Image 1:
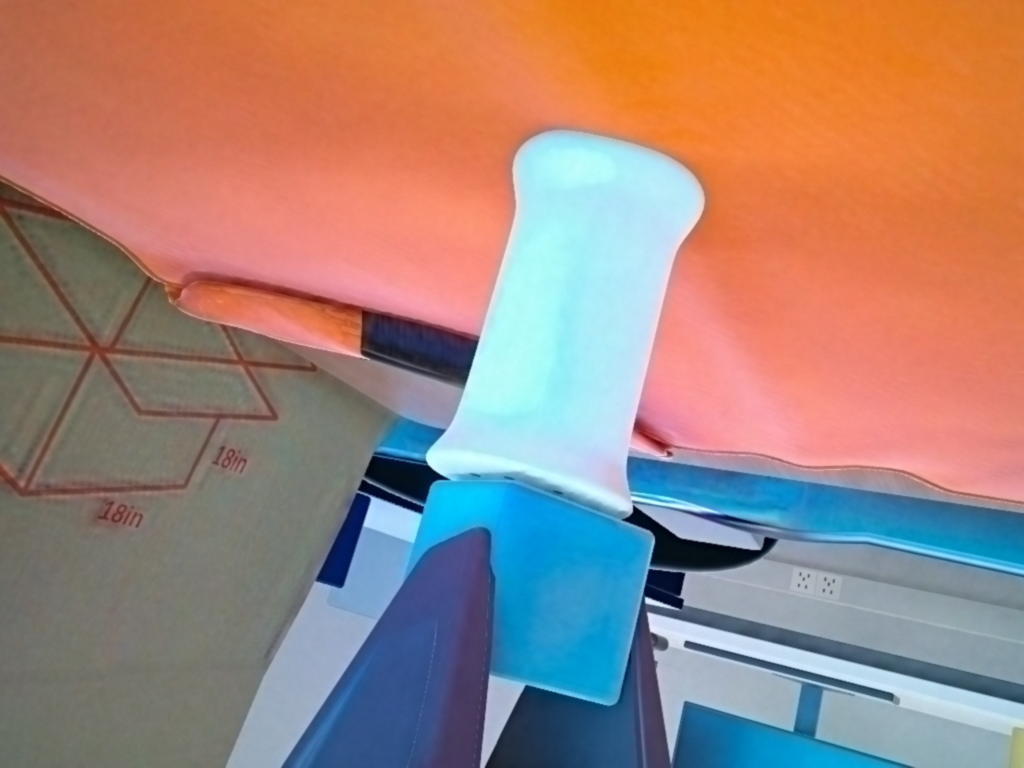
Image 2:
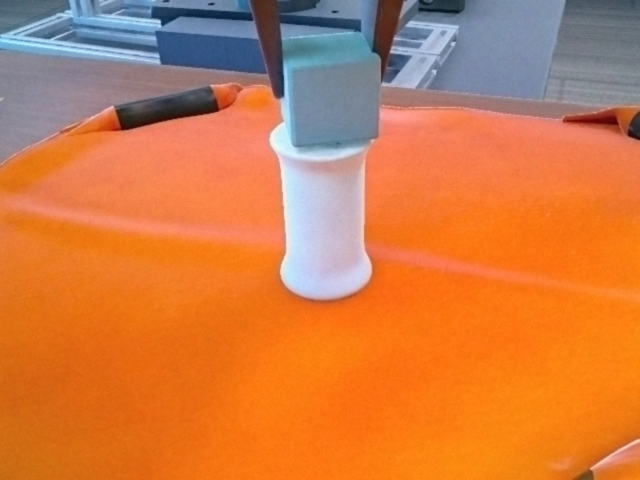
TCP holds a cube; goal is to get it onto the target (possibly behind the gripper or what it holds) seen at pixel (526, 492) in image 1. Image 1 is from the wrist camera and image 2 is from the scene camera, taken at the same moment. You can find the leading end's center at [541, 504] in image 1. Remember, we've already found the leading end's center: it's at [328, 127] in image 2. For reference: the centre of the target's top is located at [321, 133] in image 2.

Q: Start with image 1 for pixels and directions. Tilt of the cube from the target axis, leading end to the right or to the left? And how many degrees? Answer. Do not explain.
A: 0°
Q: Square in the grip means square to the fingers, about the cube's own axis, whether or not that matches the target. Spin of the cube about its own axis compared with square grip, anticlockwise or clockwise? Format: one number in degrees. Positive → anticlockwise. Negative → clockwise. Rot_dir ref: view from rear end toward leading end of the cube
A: 5
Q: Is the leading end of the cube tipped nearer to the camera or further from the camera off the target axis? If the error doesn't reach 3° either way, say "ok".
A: ok
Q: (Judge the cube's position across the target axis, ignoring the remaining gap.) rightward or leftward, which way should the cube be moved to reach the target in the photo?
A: leftward
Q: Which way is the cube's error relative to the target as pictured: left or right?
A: Right
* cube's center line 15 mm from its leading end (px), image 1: [512, 613]
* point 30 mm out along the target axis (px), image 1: [466, 715]
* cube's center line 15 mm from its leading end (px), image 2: [327, 75]
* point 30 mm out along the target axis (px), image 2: [317, 25]
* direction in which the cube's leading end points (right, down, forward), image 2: [0.03, 0.82, 0.56]
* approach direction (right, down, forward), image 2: [0.04, 0.83, 0.56]
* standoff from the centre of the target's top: 1.1 mm
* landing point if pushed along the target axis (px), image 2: [328, 130]
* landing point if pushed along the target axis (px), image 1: [543, 497]
